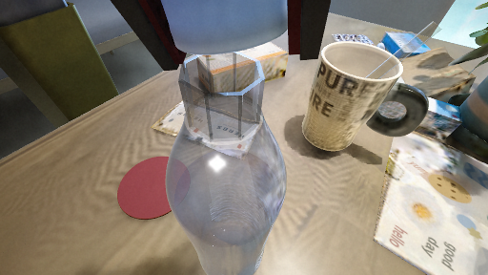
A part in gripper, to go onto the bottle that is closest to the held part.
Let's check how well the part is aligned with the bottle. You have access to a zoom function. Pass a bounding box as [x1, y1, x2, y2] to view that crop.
[110, 0, 310, 200]
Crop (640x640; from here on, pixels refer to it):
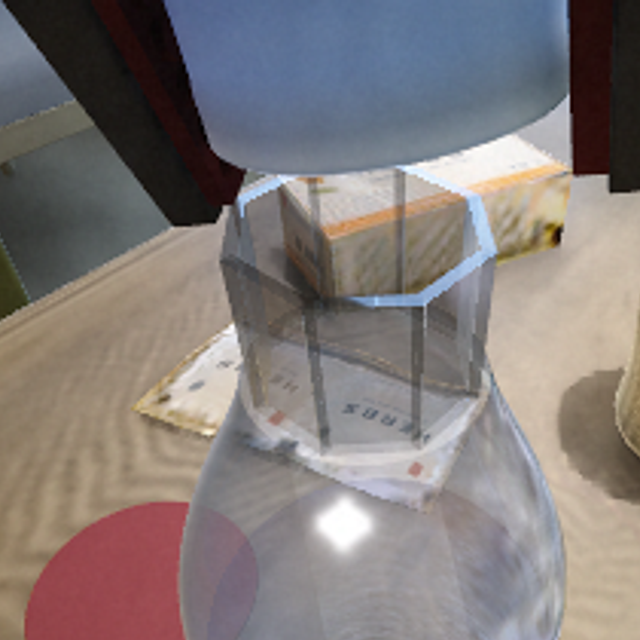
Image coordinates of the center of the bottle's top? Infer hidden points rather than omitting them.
(358, 225)
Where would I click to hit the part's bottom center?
(392, 111)
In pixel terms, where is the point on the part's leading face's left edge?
(217, 145)
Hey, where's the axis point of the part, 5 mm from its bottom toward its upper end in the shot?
(381, 48)
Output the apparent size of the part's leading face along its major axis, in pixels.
369 px
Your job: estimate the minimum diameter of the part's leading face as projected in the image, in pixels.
105 px
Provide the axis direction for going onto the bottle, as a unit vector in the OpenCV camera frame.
[-0.03, 0.66, 0.75]
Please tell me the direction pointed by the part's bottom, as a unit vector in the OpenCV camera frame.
[0.15, 0.75, 0.65]
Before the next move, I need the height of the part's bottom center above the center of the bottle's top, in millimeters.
9.0 mm
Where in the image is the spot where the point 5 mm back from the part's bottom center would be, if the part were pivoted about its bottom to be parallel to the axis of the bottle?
(392, 49)
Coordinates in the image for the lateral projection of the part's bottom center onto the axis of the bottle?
(354, 129)
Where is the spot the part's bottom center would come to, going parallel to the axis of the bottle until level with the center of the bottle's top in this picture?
(393, 205)
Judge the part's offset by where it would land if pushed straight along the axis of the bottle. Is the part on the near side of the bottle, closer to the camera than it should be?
No
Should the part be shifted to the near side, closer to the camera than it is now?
Yes
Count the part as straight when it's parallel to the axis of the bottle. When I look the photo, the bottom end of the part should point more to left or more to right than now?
left
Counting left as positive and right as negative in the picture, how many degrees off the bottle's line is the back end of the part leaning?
10°
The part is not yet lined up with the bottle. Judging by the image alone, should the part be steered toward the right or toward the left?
Toward the left
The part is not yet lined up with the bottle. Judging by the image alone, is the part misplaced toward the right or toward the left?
Toward the right
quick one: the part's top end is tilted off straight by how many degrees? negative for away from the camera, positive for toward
-8°
